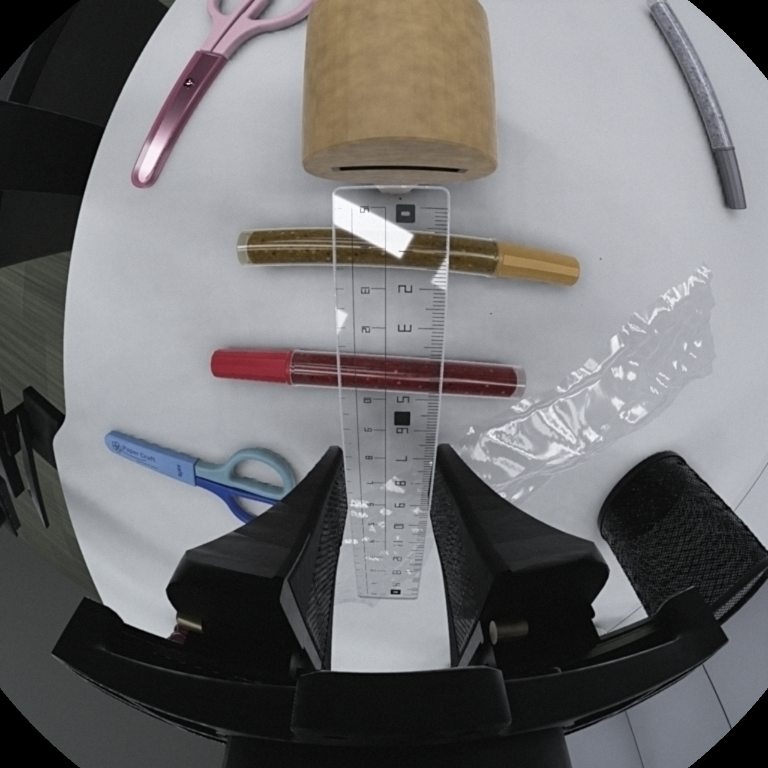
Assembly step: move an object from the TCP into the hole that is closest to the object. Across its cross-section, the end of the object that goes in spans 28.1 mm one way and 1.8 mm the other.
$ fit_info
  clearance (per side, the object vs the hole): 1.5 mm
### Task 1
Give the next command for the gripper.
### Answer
Twist the object 3° clockwise, as seen from its rear end. Shift the object 2.2 mm right and 7.2 mm away from the camera. Then guide it straight in.

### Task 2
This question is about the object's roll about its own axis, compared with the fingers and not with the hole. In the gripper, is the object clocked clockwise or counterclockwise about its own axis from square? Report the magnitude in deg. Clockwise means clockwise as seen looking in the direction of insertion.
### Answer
3° counterclockwise
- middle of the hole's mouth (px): [399, 167]
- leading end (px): [390, 185]
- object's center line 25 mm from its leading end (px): [390, 286]
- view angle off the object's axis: 80°
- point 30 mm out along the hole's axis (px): [399, 278]
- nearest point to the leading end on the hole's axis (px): [399, 190]
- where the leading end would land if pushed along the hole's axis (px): [390, 161]
